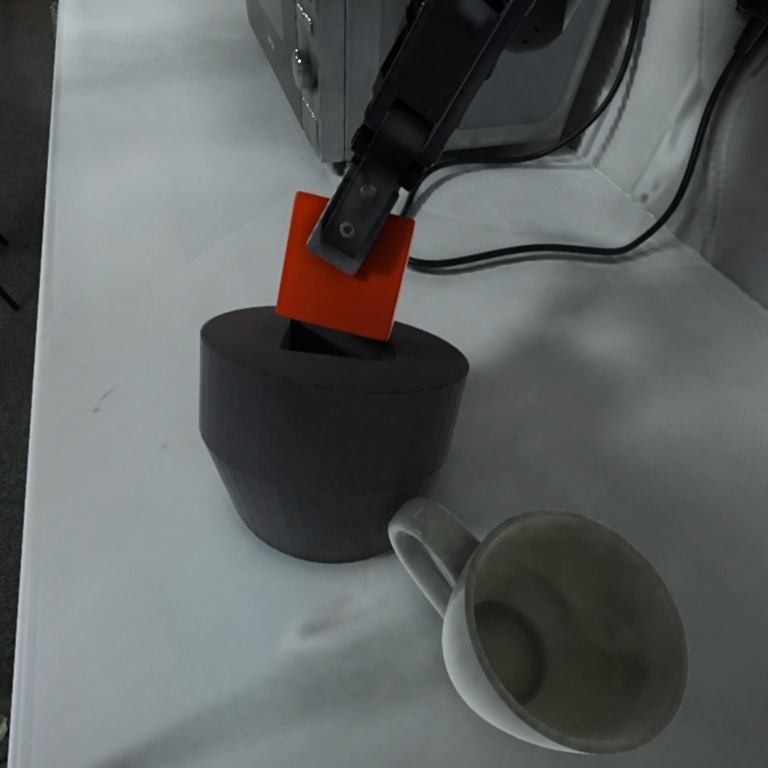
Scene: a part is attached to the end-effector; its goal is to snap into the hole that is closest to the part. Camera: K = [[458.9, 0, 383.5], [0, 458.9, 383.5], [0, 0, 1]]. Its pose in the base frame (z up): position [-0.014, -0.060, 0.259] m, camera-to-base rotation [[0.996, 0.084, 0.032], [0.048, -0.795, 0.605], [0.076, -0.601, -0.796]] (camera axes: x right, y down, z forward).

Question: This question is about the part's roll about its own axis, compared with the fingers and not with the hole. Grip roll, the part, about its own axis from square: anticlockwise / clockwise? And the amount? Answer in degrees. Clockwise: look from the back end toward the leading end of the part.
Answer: Clockwise, 11°
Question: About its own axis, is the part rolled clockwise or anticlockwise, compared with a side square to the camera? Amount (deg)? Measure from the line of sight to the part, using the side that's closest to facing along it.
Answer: Clockwise, 7°
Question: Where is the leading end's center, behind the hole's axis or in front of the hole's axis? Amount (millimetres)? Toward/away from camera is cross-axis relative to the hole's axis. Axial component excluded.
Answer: Behind, 1.9 mm
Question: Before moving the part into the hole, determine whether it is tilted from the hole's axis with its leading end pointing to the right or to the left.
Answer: Left
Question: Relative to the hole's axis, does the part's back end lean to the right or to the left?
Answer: Right
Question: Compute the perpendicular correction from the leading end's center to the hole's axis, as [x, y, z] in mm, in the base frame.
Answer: [1.4, -1.6, 0.8]
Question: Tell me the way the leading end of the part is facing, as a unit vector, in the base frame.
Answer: [-0.14, -0.61, -0.78]
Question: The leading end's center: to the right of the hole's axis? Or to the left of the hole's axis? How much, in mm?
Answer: Left, 1.3 mm
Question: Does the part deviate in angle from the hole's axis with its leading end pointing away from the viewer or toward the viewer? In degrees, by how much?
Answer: Toward, 7°
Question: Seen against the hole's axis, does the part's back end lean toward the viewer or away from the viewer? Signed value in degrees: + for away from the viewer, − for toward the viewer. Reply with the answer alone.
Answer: +7
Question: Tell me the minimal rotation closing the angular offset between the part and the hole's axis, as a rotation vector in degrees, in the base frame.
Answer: [7, -4, 2]
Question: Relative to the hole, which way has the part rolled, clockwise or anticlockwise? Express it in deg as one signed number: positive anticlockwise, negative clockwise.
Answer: -10
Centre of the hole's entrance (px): (340, 338)
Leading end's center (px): (339, 322)
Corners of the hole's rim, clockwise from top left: (291, 318), (388, 331), (399, 364), (278, 349)
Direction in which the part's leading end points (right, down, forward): [-0.23, 0.94, 0.24]
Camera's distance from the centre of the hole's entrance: 21.9 cm
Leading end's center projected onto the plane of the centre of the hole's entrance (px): (337, 337)
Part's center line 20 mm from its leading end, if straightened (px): (345, 279)
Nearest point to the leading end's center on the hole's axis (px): (342, 323)
